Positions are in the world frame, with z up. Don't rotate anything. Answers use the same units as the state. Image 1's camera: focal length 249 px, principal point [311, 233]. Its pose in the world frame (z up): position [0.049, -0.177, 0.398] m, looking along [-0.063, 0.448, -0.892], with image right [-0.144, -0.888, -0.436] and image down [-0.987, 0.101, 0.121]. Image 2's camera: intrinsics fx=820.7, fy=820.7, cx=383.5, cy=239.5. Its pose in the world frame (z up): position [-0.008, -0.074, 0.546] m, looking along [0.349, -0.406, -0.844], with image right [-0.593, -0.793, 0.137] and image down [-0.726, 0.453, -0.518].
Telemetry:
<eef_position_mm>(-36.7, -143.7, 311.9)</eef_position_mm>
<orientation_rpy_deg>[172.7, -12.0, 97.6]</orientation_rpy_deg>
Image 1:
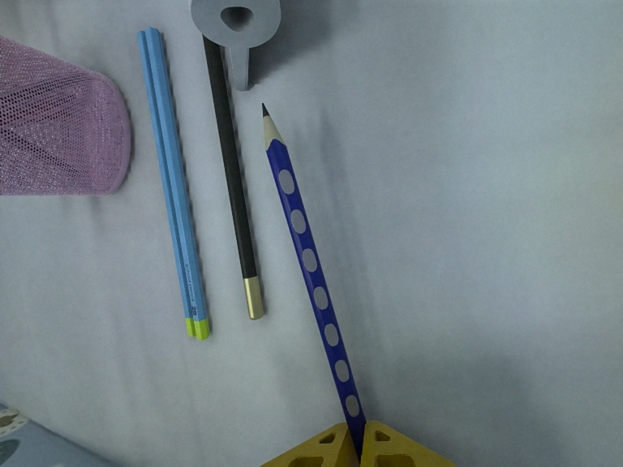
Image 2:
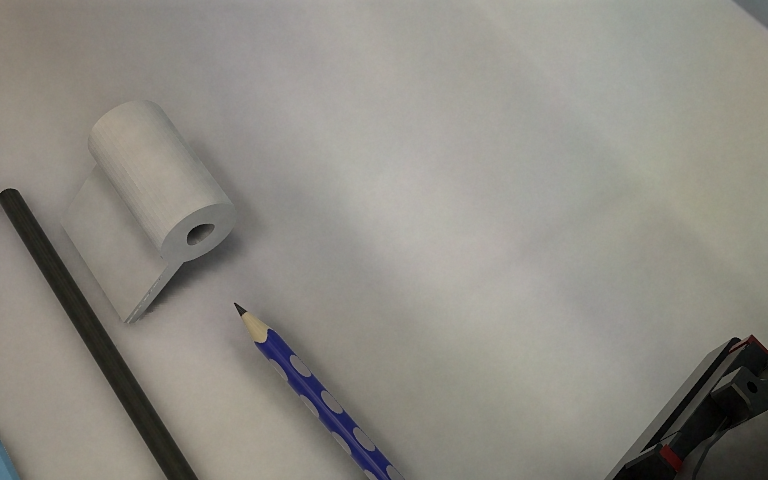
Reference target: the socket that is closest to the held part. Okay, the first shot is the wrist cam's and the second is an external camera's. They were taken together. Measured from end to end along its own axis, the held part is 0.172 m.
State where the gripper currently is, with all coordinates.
(-36.7, -143.7, 311.9)
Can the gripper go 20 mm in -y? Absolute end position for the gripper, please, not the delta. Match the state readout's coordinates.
(-36.7, -163.7, 311.9)
